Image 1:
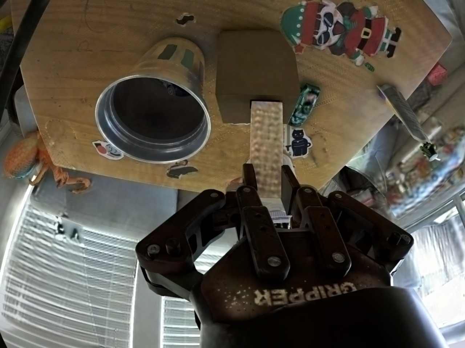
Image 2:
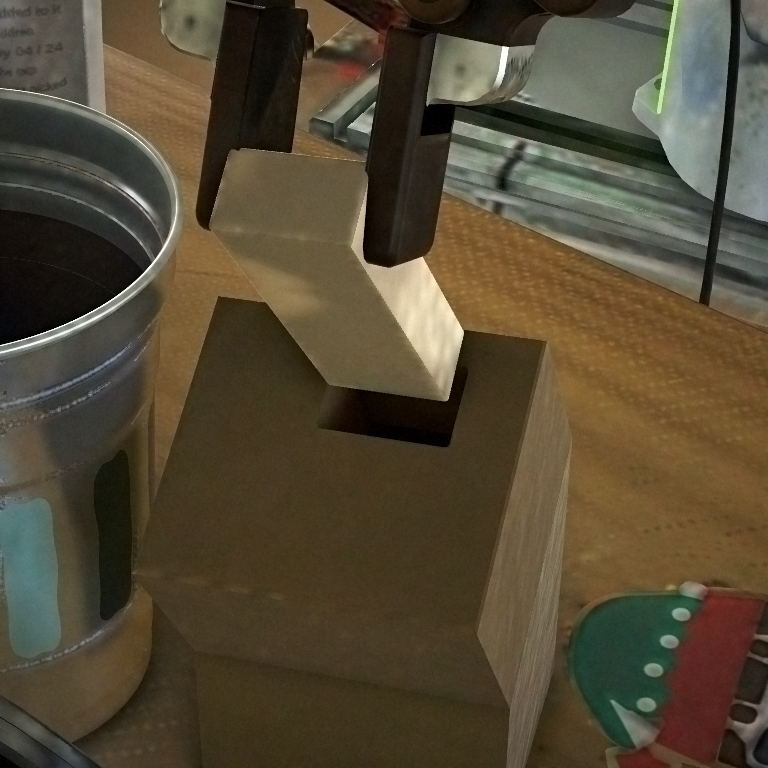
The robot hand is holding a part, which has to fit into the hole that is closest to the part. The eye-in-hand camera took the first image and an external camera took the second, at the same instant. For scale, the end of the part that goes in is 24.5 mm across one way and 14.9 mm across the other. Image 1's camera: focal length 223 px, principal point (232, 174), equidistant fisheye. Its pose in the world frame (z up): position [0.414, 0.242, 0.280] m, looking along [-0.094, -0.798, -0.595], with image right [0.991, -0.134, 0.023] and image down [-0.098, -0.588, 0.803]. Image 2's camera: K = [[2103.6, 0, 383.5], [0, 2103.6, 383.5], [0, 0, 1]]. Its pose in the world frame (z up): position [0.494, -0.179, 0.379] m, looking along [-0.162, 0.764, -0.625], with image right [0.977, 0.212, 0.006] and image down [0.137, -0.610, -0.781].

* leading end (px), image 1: (266, 104)
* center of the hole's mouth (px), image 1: (265, 104)
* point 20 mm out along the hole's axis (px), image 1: (266, 126)
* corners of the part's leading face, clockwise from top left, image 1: (251, 100), (282, 102), (279, 108), (251, 107)
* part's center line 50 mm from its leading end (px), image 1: (265, 165)
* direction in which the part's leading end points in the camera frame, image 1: [0.03, -1.00, 0.05]
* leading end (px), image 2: (396, 358)
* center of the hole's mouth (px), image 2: (392, 397)
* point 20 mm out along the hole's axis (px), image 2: (372, 350)
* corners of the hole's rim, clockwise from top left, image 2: (337, 348), (469, 367), (449, 448), (314, 427)
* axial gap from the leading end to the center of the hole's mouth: 3.5 mm
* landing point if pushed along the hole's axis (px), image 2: (399, 366)
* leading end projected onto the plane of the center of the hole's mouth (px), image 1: (266, 100)

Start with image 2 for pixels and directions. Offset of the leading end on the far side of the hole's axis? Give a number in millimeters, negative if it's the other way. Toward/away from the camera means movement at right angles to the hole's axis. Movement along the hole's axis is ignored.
+5.6

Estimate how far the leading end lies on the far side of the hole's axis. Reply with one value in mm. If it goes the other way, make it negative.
+5.6

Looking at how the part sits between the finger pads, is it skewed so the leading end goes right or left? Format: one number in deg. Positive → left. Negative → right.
-1

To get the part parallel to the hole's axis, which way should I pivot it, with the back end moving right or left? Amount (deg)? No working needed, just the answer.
right, 5 degrees

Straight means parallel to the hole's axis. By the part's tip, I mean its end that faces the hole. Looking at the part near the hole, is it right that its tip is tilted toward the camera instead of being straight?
No

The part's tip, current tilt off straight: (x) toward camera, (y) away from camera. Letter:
y

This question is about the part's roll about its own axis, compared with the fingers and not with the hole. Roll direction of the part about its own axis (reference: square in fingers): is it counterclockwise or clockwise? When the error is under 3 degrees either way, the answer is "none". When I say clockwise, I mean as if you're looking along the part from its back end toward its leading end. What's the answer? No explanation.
counterclockwise

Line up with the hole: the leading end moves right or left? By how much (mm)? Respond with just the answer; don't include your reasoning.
left, 3.6 mm

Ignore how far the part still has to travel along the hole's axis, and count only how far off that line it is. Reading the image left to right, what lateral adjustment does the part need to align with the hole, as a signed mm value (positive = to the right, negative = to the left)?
-3.6 mm
